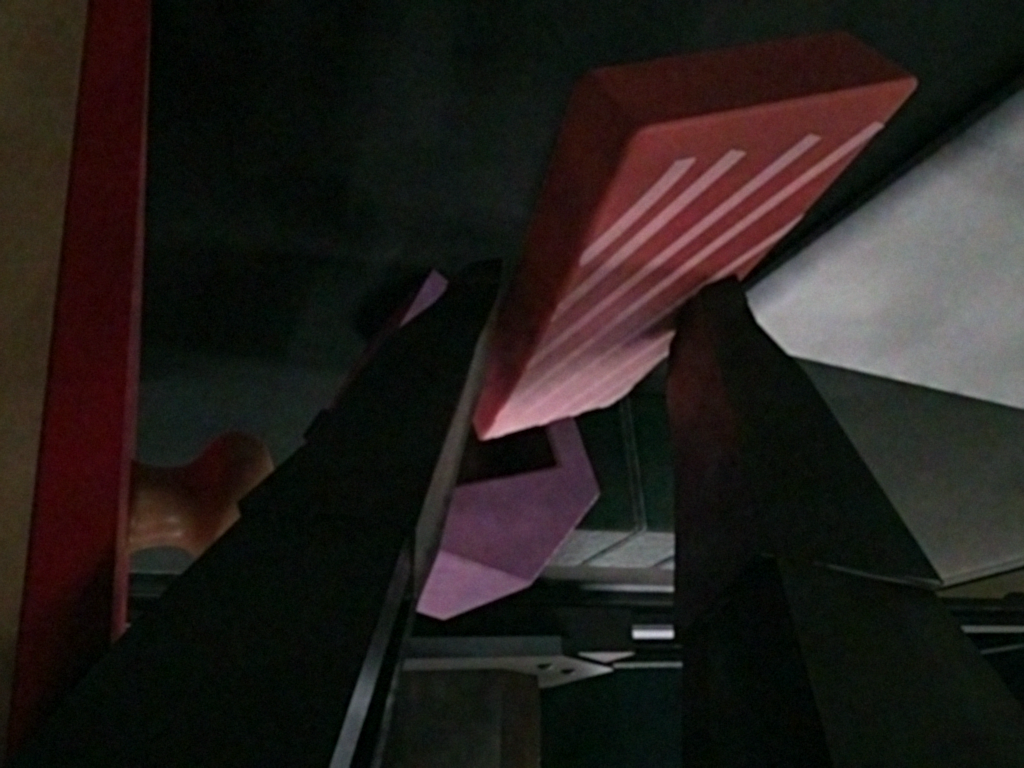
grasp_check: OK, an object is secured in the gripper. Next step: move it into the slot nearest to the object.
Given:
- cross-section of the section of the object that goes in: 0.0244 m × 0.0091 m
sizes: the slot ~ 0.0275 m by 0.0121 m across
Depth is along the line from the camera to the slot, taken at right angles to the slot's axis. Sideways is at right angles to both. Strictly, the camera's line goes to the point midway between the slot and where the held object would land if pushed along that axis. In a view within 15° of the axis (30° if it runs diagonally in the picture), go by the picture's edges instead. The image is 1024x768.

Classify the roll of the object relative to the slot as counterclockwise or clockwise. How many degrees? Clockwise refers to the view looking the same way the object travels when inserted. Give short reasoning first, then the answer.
Across its leading end, its midline runs from (531, 375) to (548, 423)
Matched to the slot, that would run from (531, 375) to (547, 423)
So it's rolled about 1° counterclockwise
Answer: counterclockwise, 1 degree
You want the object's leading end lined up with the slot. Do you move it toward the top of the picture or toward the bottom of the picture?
down
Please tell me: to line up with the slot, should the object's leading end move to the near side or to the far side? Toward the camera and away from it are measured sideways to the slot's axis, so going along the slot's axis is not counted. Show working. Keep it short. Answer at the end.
Leading end at (539, 399), slot at (488, 445)
Gap along the axis ≈ 14.7 mm
Pushed straight in, it lands at (495, 430)
Its miss has a component of 14.6 px to the far side
Scale that way ≈ 4.42 px/mm
Offset = 14.6 / 4.42 = 3.3 mm
Answer: near side
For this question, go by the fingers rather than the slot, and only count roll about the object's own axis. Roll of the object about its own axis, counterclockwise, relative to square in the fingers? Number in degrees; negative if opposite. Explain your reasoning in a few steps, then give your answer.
Across its leading end, its midline runs from (531, 375) to (548, 423)
Square in the fingers, that would run from (542, 375) to (536, 423)
So it's rolled about 26° counterclockwise
Answer: 26
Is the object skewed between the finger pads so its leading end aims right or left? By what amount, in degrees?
left, 8 degrees
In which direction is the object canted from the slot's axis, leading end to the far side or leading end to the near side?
far side
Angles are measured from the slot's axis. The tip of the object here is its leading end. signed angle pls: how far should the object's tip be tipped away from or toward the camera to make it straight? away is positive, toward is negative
-22°
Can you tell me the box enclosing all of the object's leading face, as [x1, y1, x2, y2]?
[462, 358, 614, 442]
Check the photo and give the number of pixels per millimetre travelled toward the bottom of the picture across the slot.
5.6
